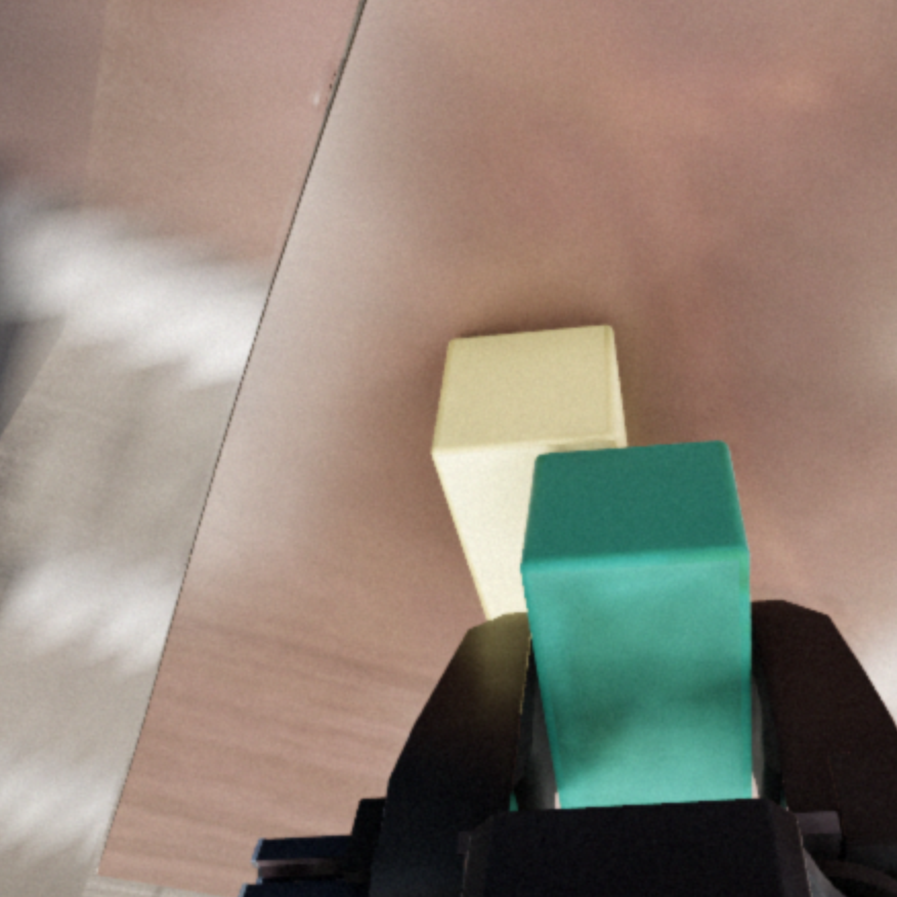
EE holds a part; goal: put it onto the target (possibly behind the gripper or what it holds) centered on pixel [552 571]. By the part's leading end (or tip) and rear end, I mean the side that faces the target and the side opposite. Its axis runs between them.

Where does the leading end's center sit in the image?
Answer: (644, 603)
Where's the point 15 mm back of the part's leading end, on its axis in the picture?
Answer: (646, 665)
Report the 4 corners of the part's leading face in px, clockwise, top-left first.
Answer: (533, 450), (728, 436), (735, 729), (575, 738)
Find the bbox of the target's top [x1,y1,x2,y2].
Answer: [427, 434, 649, 675]
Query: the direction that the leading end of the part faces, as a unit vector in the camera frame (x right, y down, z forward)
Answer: [0.00, -0.55, 0.83]
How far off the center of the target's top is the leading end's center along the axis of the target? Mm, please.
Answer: 9 mm
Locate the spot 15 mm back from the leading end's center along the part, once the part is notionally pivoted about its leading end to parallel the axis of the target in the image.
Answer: (647, 680)
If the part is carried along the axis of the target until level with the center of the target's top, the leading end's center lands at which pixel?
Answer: (642, 561)
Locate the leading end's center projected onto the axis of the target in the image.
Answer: (550, 613)
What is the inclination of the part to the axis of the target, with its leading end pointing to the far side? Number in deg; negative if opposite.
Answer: 14
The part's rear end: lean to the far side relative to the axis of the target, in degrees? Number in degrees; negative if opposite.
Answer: -14
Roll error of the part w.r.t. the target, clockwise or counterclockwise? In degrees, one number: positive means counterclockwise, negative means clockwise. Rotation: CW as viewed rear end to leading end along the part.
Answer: -1
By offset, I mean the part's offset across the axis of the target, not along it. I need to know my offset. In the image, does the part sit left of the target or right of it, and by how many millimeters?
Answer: Right of it, 16 mm
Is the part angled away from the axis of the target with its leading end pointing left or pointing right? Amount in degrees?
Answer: 1 degree right
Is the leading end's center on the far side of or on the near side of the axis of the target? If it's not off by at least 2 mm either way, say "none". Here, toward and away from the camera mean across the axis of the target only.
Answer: Near side
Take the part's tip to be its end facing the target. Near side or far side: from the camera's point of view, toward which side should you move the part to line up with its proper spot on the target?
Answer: Far side
